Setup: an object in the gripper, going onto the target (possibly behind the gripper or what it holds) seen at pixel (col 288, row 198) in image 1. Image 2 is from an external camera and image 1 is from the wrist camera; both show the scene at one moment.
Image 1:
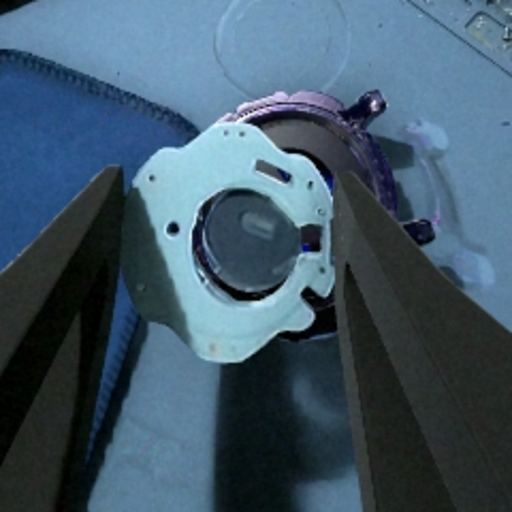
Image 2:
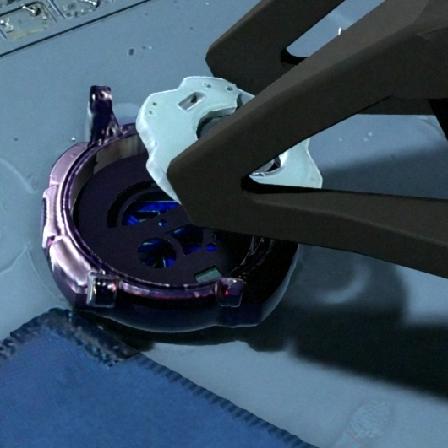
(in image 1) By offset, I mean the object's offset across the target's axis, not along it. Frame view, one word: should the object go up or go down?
up

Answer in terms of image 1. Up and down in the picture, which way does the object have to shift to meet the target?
Up

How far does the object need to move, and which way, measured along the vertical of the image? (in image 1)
11.4 mm toward the top

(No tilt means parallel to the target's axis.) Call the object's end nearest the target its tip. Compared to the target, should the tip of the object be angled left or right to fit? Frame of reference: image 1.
Right.

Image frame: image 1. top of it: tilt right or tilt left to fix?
left

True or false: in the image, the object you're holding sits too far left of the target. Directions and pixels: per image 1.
True

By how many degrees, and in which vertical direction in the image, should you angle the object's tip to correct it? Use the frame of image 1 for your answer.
14° down

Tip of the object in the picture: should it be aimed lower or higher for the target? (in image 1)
lower

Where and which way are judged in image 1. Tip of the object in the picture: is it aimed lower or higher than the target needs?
higher
